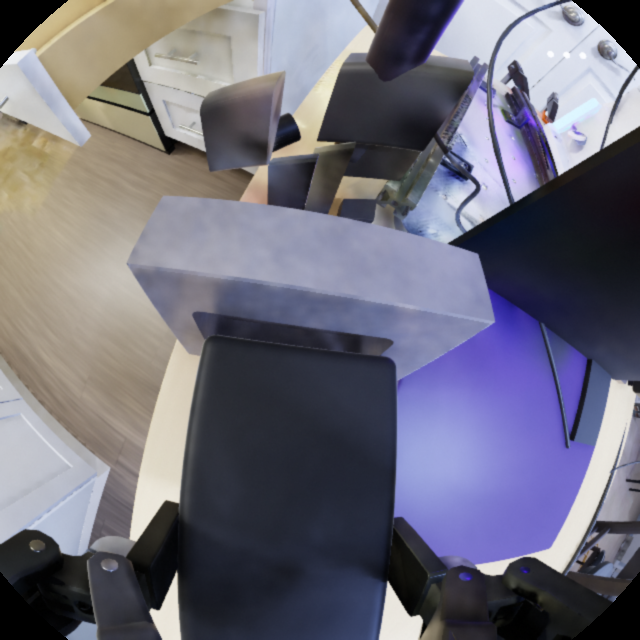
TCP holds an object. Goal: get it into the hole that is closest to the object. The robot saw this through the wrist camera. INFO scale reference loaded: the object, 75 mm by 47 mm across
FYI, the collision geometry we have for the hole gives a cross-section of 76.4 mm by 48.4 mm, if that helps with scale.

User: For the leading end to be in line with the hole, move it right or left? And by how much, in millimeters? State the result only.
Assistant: Left, 4 mm
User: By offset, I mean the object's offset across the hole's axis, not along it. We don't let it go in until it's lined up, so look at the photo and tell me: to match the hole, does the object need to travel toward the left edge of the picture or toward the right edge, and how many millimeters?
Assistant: Toward the left edge, 4 mm
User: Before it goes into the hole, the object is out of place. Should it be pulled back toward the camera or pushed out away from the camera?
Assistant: Pulled back
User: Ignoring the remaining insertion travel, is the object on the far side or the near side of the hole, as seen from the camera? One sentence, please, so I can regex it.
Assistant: It is on the far side.
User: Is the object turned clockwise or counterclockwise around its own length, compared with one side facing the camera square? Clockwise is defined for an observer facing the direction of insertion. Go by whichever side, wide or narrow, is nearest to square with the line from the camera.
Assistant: Clockwise
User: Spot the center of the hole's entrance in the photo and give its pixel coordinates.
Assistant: [289, 348]
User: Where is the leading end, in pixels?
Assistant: [297, 361]
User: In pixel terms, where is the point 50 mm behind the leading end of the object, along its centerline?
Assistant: [287, 477]
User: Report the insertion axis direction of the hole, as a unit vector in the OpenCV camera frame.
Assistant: [0.07, -0.90, 0.44]
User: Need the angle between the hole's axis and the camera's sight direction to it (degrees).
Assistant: 70°
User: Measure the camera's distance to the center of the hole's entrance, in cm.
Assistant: 11.9 cm
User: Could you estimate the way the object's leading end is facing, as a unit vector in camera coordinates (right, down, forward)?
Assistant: [0.06, -0.89, 0.44]
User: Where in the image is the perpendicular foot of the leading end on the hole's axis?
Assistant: [288, 356]
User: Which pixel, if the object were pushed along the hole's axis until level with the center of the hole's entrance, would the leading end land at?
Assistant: [298, 353]
